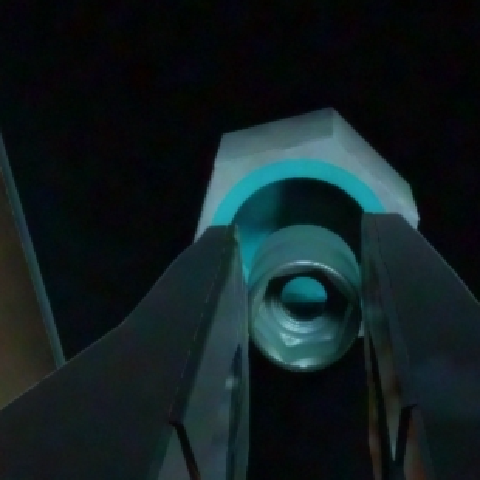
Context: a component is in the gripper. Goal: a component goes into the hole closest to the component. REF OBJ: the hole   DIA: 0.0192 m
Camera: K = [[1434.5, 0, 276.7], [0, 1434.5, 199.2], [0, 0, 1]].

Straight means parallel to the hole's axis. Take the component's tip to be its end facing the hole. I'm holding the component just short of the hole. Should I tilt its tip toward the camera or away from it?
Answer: Toward the camera.
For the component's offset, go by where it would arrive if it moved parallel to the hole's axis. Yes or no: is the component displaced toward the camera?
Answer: No
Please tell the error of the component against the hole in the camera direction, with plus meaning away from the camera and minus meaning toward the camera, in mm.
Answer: +3.2 mm
